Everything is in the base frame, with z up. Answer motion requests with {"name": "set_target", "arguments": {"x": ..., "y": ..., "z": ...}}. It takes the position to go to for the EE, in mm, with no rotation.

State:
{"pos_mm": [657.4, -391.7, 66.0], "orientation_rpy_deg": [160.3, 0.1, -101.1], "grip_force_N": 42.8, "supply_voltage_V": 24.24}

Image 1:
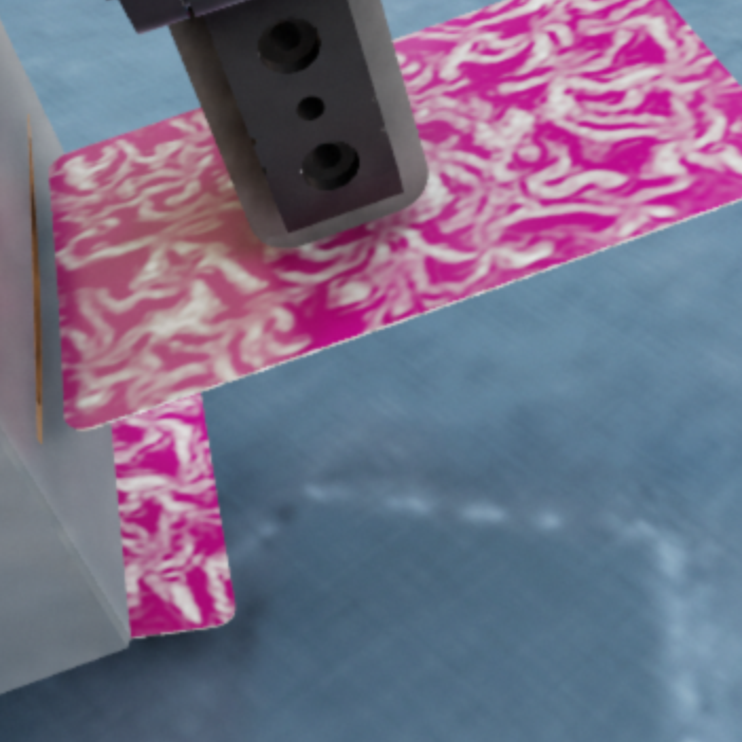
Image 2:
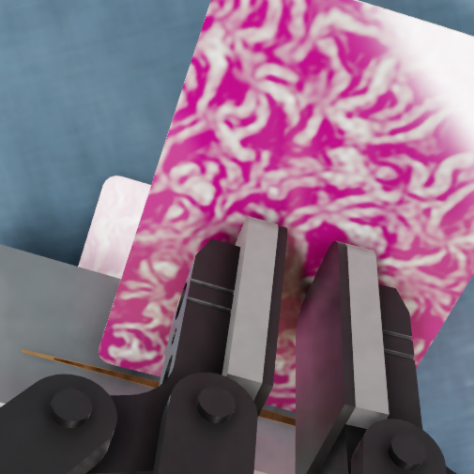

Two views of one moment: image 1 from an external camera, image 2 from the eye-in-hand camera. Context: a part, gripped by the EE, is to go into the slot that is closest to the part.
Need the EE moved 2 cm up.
{"name": "set_target", "arguments": {"x": 657.4, "y": -391.7, "z": 86.0}}
